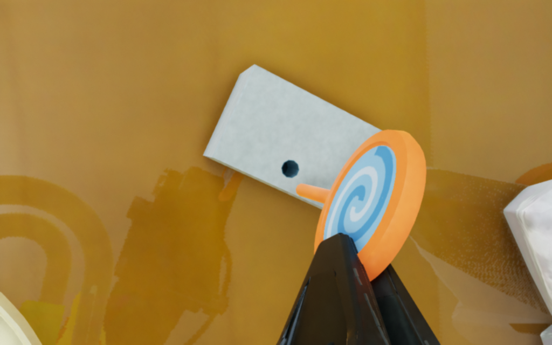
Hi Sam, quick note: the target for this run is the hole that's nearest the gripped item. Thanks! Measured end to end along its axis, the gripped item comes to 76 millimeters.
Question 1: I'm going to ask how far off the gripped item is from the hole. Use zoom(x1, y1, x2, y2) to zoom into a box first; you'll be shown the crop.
zoom(230, 120, 330, 220)
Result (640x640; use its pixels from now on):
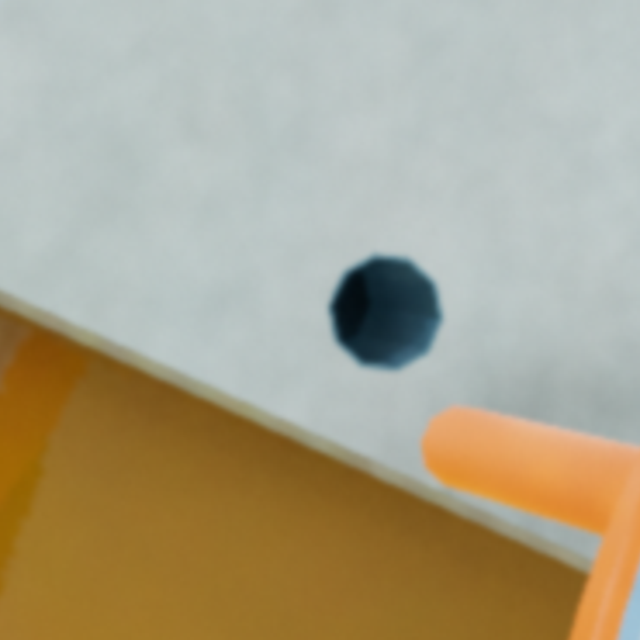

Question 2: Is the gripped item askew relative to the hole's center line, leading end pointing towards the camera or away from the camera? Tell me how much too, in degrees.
0°

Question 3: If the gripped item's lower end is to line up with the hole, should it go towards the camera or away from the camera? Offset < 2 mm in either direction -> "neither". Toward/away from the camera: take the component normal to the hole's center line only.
towards

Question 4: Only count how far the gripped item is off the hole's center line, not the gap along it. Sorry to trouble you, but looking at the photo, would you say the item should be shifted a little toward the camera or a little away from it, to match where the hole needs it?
toward

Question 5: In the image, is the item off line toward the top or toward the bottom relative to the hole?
Toward the bottom

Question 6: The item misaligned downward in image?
Yes
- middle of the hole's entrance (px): (385, 312)
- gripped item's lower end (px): (454, 445)
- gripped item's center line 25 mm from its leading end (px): (608, 487)
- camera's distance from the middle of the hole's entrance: 18.9 cm
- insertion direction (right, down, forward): [-0.25, -0.06, 0.97]
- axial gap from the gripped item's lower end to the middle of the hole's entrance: 9.8 mm
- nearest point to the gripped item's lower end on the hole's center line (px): (435, 321)
